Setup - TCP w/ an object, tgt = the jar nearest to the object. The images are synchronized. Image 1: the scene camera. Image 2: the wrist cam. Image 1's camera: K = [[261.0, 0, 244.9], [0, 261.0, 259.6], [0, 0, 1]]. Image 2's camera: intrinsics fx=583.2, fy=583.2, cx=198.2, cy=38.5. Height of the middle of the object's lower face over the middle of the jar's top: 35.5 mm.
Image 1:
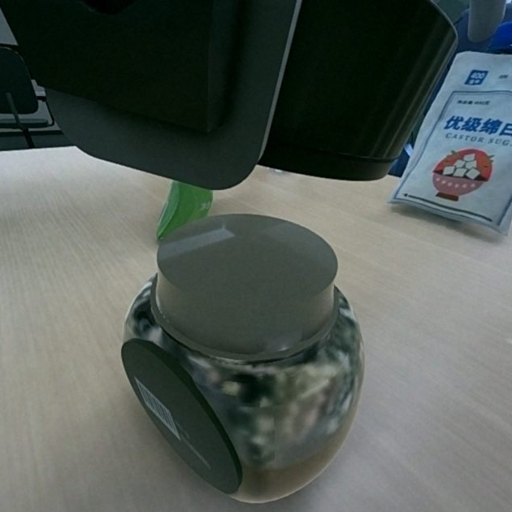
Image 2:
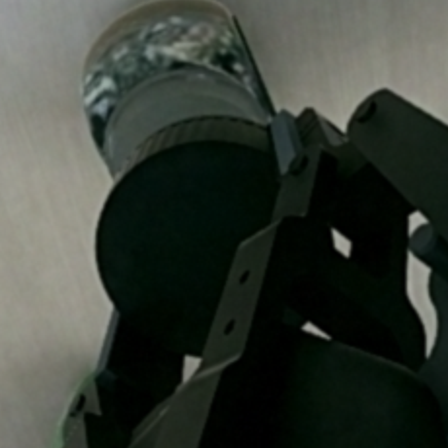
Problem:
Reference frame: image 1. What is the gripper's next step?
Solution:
Tilt the object's rear end 12° to the left and 2° away from the viewer, pivoting on its leading end. Move the object 2.4 mm to the right and 6.0 mm away from the viewer. Then push it straight on.
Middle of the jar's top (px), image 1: [247, 248]
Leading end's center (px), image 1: [244, 123]
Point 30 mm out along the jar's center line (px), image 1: [253, 145]
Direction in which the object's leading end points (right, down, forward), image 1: [-0.24, 0.79, 0.56]
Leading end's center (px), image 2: [217, 217]
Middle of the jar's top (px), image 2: [190, 166]
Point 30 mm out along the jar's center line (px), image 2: [197, 218]
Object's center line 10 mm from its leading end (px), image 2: [215, 235]
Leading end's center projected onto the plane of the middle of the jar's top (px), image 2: [205, 155]
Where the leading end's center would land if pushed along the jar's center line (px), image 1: [239, 257]
